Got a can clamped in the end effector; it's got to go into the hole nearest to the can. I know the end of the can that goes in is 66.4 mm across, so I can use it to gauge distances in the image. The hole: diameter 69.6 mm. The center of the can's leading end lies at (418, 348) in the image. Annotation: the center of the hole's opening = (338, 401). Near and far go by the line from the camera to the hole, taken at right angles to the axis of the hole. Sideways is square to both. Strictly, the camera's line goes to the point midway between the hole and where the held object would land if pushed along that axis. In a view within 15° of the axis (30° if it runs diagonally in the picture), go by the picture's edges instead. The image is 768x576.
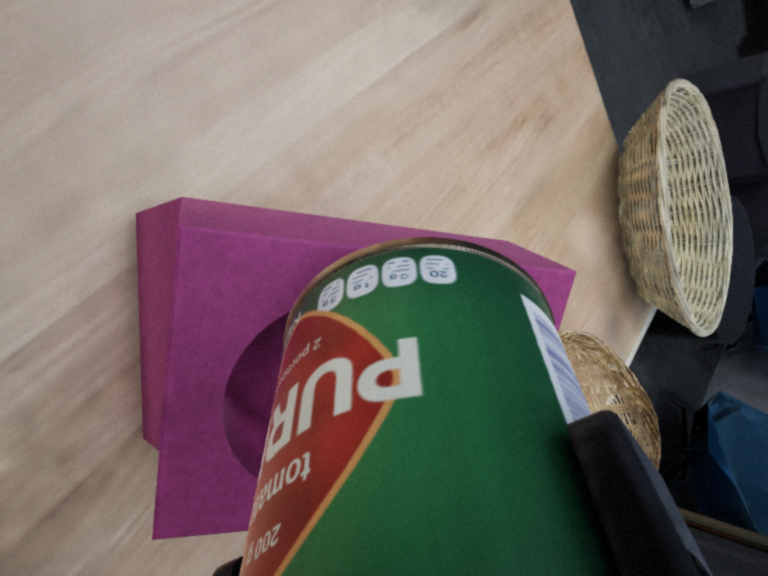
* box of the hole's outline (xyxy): [222, 296, 440, 493]
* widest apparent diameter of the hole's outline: 227 px
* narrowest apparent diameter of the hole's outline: 186 px
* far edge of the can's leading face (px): (465, 422)
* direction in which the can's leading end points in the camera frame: [-0.02, -0.61, 0.79]
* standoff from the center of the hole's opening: 29.2 mm
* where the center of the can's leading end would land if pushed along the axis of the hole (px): (380, 307)
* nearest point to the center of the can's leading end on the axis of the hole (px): (366, 458)

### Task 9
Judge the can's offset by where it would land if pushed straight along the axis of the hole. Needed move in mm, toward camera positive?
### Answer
-19.7 mm

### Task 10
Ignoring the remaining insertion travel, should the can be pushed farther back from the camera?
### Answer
Yes.

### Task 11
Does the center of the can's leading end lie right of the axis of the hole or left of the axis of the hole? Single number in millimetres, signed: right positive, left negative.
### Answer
+26.4

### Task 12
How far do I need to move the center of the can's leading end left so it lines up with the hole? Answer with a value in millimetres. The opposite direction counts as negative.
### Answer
+26.4

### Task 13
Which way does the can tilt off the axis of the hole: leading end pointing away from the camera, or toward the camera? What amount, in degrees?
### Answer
toward, 8.3°

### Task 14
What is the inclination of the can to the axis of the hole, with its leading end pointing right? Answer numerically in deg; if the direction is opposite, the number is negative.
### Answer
+24.0

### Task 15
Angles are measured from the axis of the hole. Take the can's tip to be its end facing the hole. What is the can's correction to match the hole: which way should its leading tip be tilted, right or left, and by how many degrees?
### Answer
Left, 24.0 degrees
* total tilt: 25.4°
